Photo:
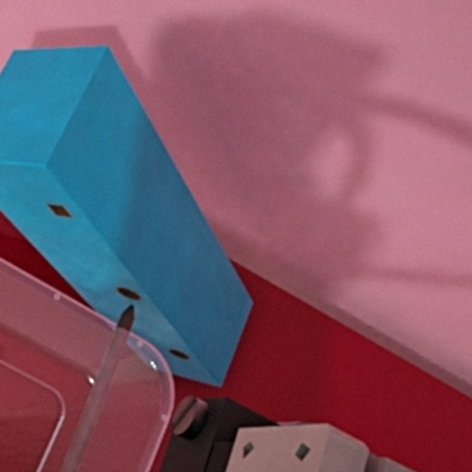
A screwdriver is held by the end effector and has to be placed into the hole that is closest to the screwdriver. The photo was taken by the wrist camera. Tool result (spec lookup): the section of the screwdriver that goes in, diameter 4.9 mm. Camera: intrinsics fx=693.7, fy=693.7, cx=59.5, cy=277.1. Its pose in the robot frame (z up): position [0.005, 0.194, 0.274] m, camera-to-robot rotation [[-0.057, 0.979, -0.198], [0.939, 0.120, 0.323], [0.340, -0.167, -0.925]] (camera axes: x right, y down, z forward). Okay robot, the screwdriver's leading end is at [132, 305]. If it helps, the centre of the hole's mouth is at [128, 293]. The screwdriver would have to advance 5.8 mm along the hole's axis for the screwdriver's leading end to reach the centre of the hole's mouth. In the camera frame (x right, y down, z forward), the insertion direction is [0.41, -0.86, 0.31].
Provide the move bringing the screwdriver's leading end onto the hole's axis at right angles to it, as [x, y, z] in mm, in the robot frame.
[0.1, 0.3, -8.3]

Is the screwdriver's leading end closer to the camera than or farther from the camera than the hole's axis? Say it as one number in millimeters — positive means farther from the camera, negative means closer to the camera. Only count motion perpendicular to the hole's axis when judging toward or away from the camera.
-8

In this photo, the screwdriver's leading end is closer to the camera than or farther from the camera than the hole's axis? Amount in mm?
closer, 8 mm

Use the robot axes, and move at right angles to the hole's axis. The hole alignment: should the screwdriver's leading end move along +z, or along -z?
-z

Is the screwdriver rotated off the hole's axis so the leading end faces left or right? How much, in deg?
left, 2°

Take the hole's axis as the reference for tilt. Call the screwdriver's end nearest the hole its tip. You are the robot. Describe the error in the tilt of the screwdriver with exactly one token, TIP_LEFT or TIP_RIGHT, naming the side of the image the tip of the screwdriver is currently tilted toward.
TIP_LEFT

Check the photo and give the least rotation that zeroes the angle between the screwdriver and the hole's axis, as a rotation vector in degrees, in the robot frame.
[2, 4, -1]

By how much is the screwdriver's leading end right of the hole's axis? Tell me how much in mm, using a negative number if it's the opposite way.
3

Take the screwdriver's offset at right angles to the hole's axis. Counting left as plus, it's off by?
-3 mm

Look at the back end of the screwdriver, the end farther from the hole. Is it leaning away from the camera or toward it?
Toward it

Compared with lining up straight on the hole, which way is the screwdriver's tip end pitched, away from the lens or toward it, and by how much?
Away from the lens, 3°
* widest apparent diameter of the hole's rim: 23 px
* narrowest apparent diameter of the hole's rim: 7 px
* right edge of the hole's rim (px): [139, 298]
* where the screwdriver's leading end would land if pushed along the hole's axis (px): [139, 289]
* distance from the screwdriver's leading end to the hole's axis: 8 mm
